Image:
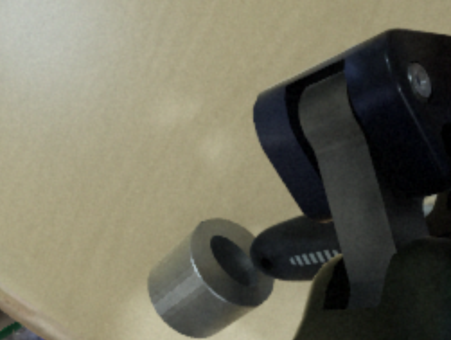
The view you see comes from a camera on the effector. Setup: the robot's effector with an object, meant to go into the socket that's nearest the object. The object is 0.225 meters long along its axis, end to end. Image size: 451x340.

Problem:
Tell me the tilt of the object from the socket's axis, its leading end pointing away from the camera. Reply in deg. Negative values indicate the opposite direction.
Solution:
8
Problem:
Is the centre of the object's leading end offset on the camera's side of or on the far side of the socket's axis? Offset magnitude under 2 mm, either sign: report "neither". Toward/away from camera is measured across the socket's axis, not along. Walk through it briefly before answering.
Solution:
Leading end at [253, 259], socket at [234, 260]
Gap along the axis ≈ 2.1 mm
Pushed straight in, it lands at [250, 261]
Its miss has a component of 12.2 px away from the camera
Scale that way ≈ 1.49 px/mm
Offset = 12.2 / 1.49 = 8.2 mm
Final answer: Far side
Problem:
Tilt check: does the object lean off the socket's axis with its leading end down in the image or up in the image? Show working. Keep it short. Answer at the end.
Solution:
Leading end at [253, 259]
30 mm back along its center line: [304, 249]
If it were straight, that would be at [296, 225]
The difference has a component of 23.6 px down in the image
At about 2.39 px/mm, that's 23.6 / 2.39 = 9.9 mm
Its tail end leans asin(9.9 / 30) = 19° that way, so its leading end points up in the image
Final answer: Up
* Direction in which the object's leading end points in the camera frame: [-0.69, 0.39, 0.60]
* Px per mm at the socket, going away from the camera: 1.5
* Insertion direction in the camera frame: [-0.59, 0.69, 0.42]
